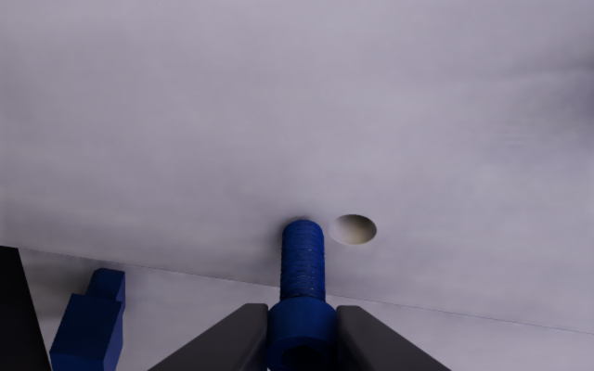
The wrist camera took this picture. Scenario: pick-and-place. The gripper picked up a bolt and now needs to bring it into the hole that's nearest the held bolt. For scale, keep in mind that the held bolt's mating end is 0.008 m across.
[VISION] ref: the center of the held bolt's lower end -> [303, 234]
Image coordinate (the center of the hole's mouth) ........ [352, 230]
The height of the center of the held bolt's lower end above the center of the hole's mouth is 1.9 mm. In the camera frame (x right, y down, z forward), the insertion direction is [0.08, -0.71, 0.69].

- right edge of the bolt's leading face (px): [324, 235]
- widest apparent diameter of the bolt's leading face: 42 px
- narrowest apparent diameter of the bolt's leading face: 30 px
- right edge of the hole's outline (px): [376, 232]
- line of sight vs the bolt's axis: 44.9 deg
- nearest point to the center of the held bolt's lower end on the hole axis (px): [352, 238]
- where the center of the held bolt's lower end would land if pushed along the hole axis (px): [303, 227]
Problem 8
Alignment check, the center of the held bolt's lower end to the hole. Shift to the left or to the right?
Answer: right
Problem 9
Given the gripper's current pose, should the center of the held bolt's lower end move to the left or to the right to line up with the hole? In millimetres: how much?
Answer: 10 mm right
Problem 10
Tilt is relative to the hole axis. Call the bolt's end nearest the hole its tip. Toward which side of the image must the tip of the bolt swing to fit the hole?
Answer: Right
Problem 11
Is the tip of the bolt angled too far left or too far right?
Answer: Too far left
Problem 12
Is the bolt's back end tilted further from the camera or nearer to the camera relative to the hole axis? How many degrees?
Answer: 5.3 deg nearer
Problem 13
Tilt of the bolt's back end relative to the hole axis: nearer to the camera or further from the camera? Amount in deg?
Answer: 5.3 deg nearer
